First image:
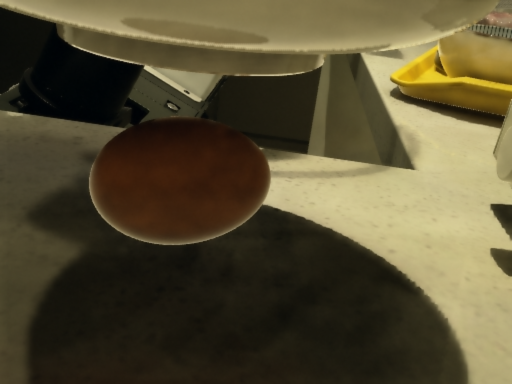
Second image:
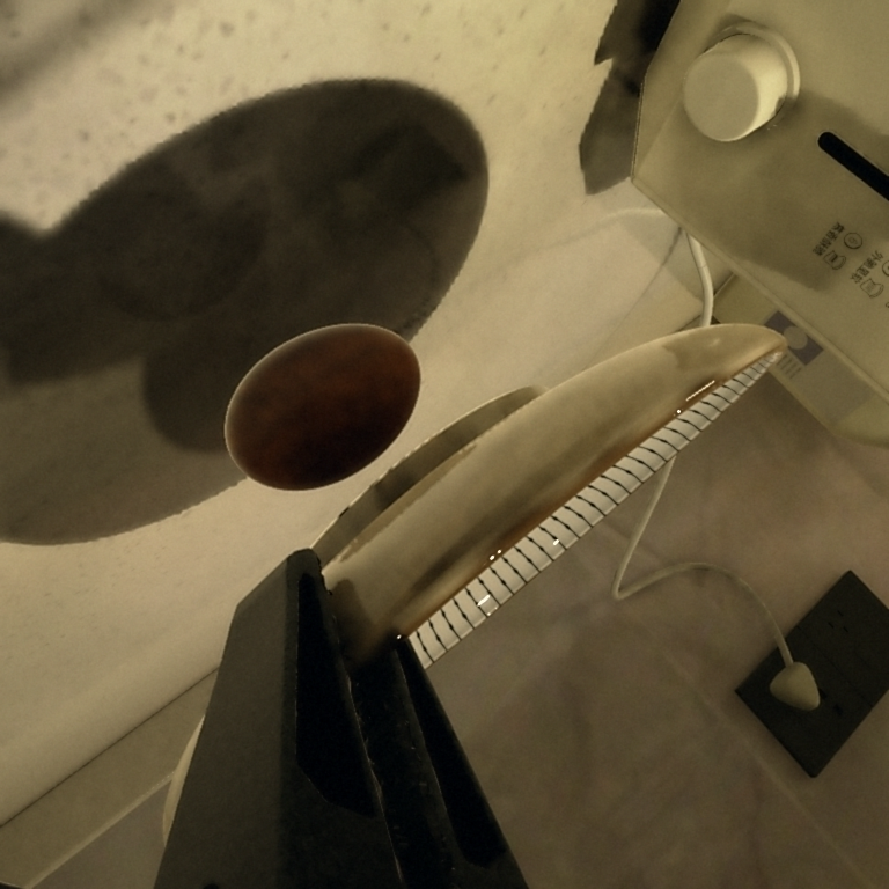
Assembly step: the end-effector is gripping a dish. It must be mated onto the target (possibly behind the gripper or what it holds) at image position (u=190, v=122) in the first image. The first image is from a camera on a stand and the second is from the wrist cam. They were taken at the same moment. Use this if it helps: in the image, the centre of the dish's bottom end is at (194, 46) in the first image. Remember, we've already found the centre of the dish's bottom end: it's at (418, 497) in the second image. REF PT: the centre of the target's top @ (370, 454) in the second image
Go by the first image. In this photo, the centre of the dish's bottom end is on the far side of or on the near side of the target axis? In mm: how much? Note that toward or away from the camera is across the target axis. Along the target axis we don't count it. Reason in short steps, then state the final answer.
The first image: leading end at (194, 46), target at (190, 122)
The second image: leading end at (418, 497), target at (370, 454)
Let g be the gap along the axis, d the offset away from the first image's camera, and s the offset to the right in the first image
s ≈ -0.8 mm
In the first image it looks 25.6 mm out along the axis: 0.96 g + 0.28 d = 25.6
In the second image it looks 16.4 mm out along the axis: 0.96 g - 0.27 d + 0.05 s = 16.4
Solving: g = 21.8 mm, d = 16.7 mm
Answer: Far side, 16.7 mm
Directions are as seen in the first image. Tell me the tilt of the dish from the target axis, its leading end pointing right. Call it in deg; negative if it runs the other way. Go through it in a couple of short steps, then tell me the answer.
Leading end at (194, 46)
10 mm back along its center line: (197, 15)
If it were straight, that would be at (197, 15)
The difference has a component of 0.0 px left
At about 3.05 px/mm, that's 0.0 / 3.05 = 0.0 mm
Its tail end leans asin(0.0 / 10) = 0° that way
Answer: 0
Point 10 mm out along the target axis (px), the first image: (193, 92)
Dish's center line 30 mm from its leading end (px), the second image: (494, 588)
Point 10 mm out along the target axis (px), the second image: (392, 480)
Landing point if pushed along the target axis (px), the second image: (366, 434)
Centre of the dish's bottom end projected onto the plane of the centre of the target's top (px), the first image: (189, 109)
